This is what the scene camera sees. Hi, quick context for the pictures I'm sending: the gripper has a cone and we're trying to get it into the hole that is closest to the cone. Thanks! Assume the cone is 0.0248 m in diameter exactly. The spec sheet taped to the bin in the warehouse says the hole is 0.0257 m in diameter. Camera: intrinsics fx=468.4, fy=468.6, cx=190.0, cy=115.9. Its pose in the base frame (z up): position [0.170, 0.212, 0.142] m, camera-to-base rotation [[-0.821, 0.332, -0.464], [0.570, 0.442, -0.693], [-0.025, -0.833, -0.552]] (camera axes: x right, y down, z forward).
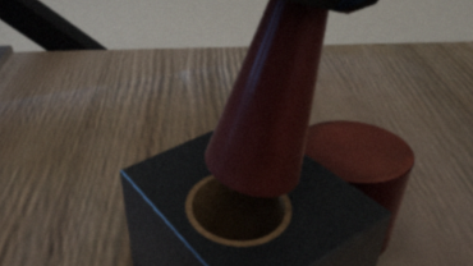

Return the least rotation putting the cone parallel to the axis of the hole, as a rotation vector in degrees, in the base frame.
[5, 10, 0]

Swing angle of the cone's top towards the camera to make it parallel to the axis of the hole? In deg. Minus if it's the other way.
3

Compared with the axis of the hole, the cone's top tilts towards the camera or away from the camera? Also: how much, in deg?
3° away

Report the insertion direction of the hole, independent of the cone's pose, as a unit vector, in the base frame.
[0.00, 0.00, -1.00]

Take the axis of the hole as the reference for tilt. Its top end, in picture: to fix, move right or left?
left

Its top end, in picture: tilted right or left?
right

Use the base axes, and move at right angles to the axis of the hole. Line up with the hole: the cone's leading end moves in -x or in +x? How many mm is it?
2.3 mm +x

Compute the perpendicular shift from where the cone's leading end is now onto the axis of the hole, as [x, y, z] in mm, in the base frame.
[2.3, -2.0, 0.0]

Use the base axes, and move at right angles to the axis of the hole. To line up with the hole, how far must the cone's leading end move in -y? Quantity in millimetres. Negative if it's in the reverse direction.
2.0
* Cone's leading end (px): x=251, y=165
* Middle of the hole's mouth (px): x=238, y=205
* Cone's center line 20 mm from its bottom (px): x=271, y=99
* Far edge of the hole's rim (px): x=240, y=174
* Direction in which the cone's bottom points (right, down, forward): [-0.16, 0.83, 0.53]
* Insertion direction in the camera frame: [0.02, 0.83, 0.55]
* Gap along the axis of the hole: 14.4 mm
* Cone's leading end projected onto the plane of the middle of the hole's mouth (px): x=249, y=205
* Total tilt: 11°
